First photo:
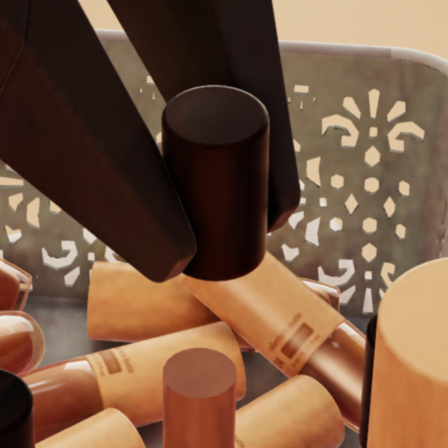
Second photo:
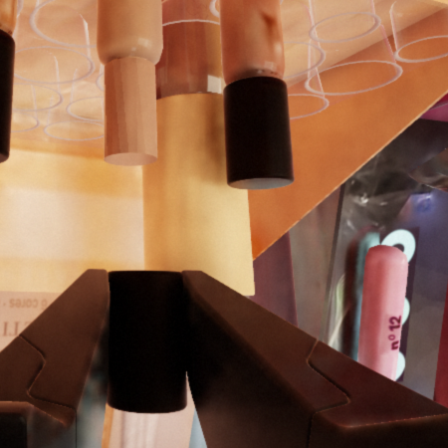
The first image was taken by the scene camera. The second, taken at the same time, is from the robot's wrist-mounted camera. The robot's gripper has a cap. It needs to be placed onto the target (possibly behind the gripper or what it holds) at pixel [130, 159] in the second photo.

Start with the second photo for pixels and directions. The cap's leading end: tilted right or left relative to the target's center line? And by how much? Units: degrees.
0°
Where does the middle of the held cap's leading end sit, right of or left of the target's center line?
right
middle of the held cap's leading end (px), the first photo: (214, 249)
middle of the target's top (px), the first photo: (199, 372)
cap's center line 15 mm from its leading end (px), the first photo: (217, 166)
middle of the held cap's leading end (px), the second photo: (144, 271)
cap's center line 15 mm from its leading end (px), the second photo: (146, 354)
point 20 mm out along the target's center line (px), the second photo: (131, 259)
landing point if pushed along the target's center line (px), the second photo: (142, 159)
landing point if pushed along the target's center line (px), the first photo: (212, 365)
